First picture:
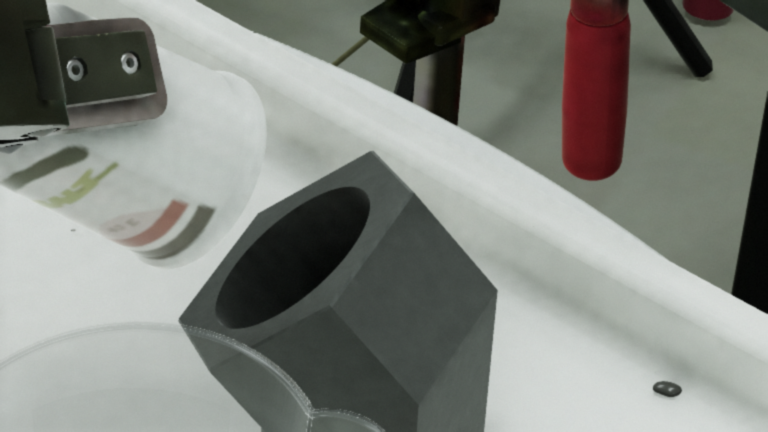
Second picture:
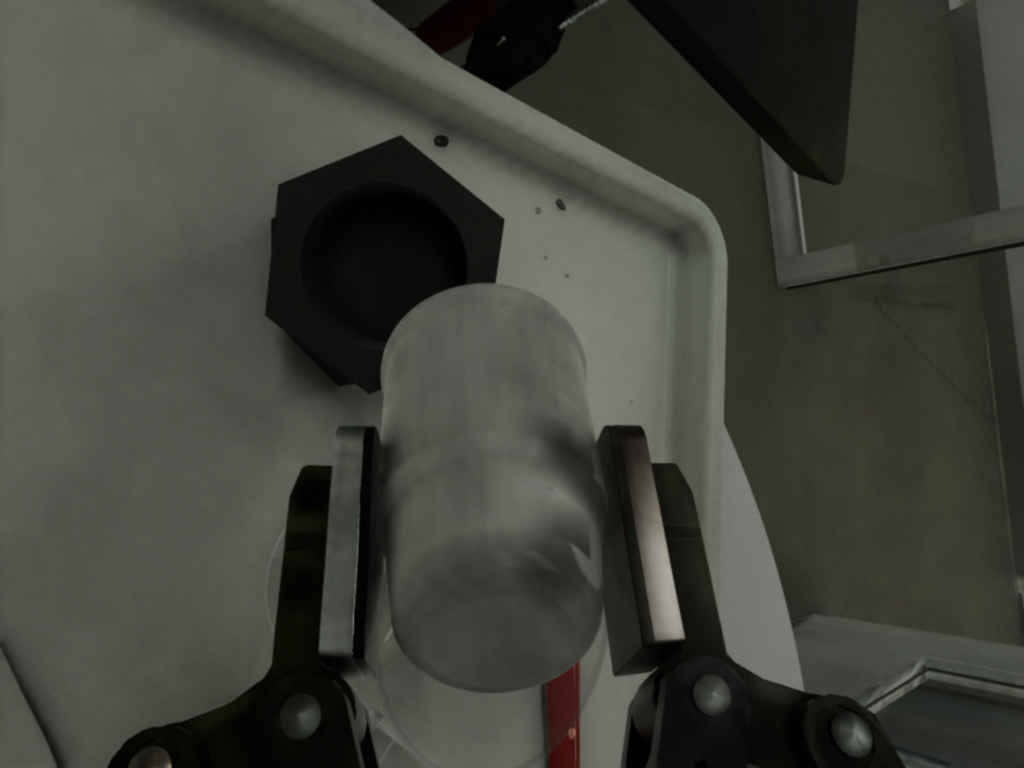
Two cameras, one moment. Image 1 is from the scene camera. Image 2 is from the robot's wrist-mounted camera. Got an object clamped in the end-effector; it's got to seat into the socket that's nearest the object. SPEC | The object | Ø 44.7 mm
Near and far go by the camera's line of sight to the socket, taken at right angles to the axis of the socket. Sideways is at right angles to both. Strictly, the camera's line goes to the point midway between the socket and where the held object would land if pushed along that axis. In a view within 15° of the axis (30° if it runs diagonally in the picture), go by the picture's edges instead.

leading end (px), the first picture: (198, 172)
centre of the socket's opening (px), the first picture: (292, 256)
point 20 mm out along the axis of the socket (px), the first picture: (238, 196)
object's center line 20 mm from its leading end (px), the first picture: (126, 139)
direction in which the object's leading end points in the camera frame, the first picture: [0.71, 0.34, 0.62]
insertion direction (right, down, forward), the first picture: [0.60, 0.69, 0.39]
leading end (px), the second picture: (484, 374)
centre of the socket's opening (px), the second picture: (384, 267)
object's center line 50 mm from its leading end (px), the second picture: (493, 536)
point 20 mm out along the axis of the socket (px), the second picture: (373, 265)
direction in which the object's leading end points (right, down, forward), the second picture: [-0.06, -0.54, 0.84]
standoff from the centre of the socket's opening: 44 mm
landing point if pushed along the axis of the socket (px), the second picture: (483, 354)
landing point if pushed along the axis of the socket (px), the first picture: (323, 312)
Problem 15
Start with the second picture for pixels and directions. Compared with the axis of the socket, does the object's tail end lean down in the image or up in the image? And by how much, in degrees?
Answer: down, 25°
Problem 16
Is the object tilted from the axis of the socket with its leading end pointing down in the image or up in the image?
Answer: up
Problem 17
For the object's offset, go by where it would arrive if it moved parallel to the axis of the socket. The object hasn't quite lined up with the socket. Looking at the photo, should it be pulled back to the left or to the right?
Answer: It should be pulled back to the left.
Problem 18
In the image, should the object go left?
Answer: Yes
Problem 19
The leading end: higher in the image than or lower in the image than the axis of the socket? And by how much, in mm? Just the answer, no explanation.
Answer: lower, 24 mm
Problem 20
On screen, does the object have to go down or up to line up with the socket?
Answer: Up
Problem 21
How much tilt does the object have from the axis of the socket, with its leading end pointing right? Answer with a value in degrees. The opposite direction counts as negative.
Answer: -1
